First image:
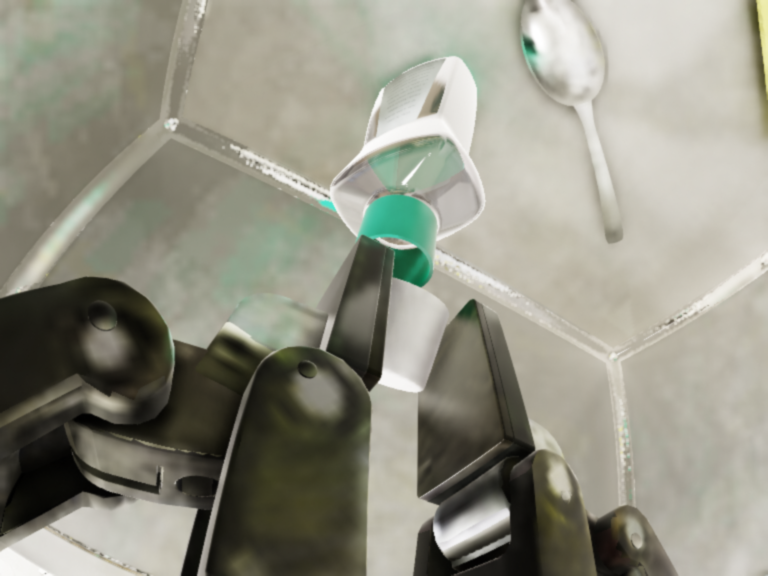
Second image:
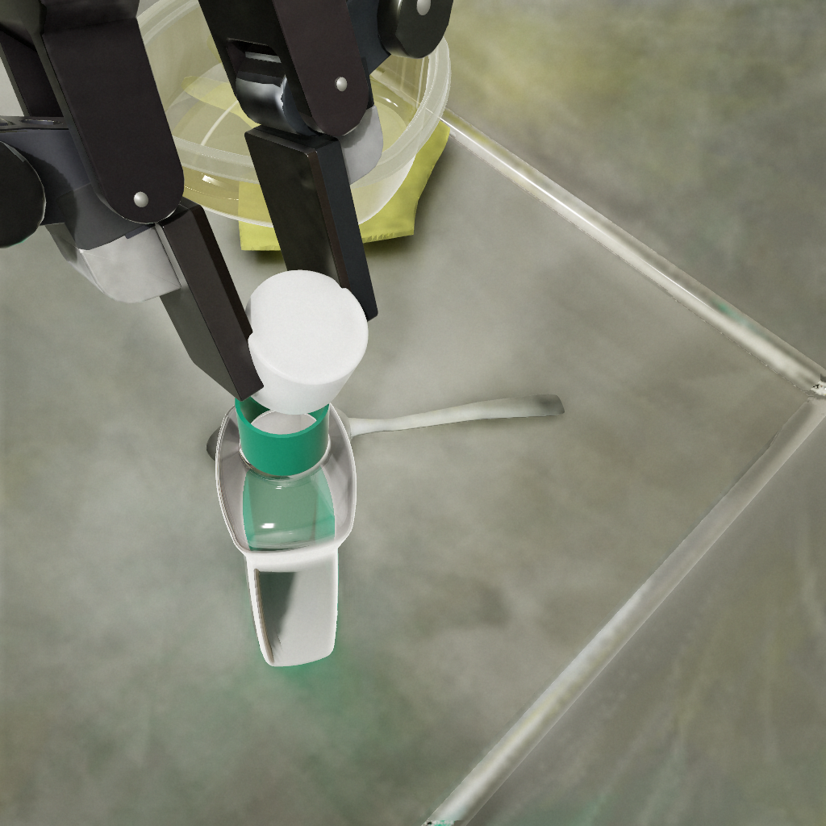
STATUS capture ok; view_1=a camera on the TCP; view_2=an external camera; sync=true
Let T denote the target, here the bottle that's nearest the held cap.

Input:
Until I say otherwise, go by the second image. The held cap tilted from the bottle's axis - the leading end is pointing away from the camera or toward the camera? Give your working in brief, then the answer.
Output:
Leading end at [291, 361]
10 mm back along its center line: [300, 342]
If it were straight, that would be at [290, 328]
The difference has a component of 11.7 px toward the camera
At about 3.82 px/mm, that's 11.7 / 3.82 = 3.1 mm
Its rear end leans asin(3.1 / 10) = 18° that way, so its leading end points away from the camera
=> Away

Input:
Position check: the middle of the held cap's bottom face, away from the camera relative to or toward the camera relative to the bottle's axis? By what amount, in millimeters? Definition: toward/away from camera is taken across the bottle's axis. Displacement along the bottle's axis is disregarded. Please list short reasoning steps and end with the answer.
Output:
The second image: leading end at [291, 361], bottle at [282, 399]
The first image: leading end at [399, 299], bottle at [391, 265]
Let g be the gap along the axis, d the offset away from the second image's camera, and s the offset to the right in the second image
s ≈ 2.2 mm
In the second image it looks 7.7 mm out along the axis: 0.6 g + 0.8 d - 0.01 s = 7.7
In the first image it looks 7.2 mm out along the axis: 0.73 g - 0.38 d + 0.57 s = 7.2
Solving: g = 9.5 mm, d = 2.5 mm
=> Away, 2.5 mm

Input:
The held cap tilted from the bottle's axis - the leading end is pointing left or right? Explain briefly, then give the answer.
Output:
Leading end at [291, 361]
10 mm back along its center line: [300, 342]
If it were straight, that would be at [290, 328]
The difference has a component of 9.4 px right
At about 5.2 px/mm, that's 9.4 / 5.2 = 1.8 mm
Its rear end leans asin(1.8 / 10) = 10° that way, so its leading end points left
=> Left
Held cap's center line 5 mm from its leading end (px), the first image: [392, 319]
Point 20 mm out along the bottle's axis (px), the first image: [377, 334]
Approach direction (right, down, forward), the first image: [0.16, -0.75, 0.64]
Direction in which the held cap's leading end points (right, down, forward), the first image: [0.34, -0.87, 0.35]
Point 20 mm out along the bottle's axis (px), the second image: [279, 336]
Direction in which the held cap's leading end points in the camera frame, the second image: [-0.34, 0.31, 0.89]
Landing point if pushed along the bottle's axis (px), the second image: [292, 389]
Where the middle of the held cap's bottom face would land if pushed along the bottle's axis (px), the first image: [405, 269]
